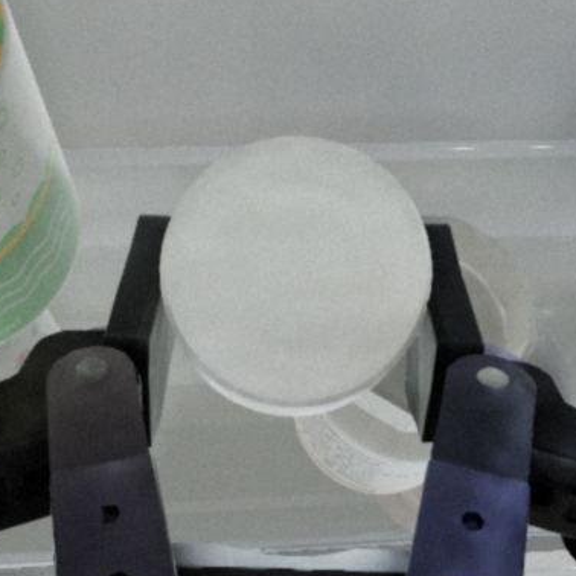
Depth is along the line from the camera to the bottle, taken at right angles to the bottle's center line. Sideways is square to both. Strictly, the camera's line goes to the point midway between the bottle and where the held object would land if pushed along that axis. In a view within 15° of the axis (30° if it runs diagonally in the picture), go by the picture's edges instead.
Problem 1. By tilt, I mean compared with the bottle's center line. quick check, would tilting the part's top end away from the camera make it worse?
no
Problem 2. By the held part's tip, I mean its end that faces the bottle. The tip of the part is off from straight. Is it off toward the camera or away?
away
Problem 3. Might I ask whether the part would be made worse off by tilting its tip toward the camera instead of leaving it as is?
No
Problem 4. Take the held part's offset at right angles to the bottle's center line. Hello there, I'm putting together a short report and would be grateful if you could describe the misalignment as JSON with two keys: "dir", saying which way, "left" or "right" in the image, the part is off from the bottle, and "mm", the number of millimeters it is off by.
{"dir": "left", "mm": 25.1}
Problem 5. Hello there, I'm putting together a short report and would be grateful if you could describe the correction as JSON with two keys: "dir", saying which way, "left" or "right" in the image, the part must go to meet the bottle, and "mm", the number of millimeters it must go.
{"dir": "right", "mm": 25.1}
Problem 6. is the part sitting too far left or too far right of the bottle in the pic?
too far left
